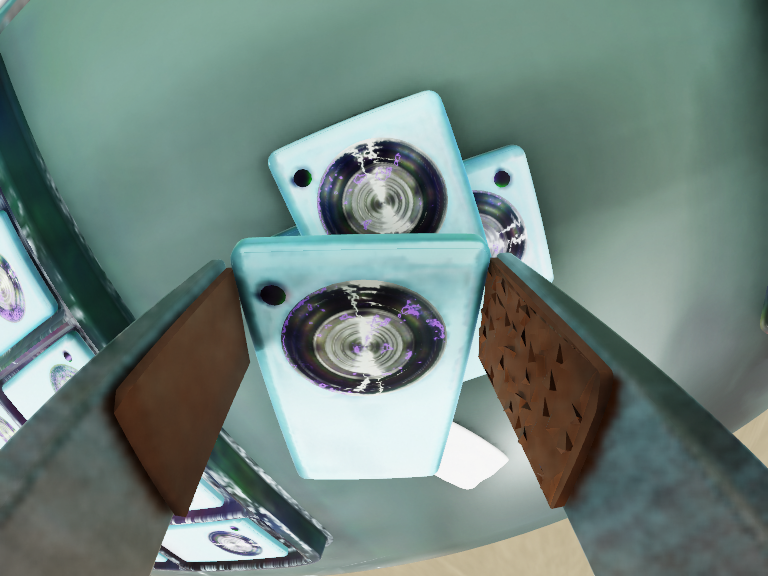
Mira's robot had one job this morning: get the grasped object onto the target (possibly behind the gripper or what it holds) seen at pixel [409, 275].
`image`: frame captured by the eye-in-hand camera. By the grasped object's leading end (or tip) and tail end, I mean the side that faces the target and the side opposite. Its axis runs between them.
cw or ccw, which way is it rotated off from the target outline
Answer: cw
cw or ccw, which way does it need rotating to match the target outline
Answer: ccw
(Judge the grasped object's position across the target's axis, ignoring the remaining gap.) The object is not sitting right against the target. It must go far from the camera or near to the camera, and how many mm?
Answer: Near to the camera, by 23.5 mm.
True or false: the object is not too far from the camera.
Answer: False
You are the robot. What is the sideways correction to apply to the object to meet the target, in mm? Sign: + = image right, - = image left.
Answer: +16.3 mm
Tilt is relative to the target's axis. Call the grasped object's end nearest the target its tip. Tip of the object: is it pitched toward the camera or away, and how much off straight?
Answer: Toward, 11°
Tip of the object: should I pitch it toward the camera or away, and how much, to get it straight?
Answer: Away, 11°
